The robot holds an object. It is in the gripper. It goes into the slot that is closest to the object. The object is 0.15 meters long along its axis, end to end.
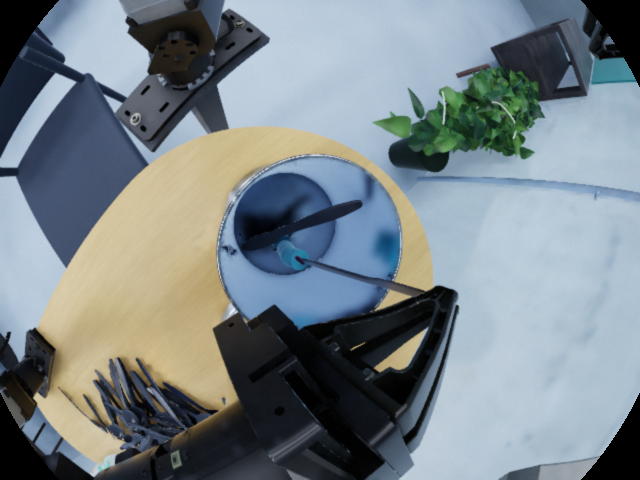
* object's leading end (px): (302, 260)
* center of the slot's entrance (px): (300, 260)
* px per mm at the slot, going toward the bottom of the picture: 1.0
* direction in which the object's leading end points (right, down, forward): [-0.56, -0.09, 0.82]
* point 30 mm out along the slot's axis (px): (316, 266)
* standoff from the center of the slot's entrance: 0.7 mm
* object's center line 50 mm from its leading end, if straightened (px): (333, 270)
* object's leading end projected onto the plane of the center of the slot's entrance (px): (302, 260)
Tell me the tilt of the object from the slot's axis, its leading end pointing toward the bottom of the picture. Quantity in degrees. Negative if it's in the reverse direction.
1
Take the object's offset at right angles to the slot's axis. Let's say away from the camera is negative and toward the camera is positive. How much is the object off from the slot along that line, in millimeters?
-2.6 mm
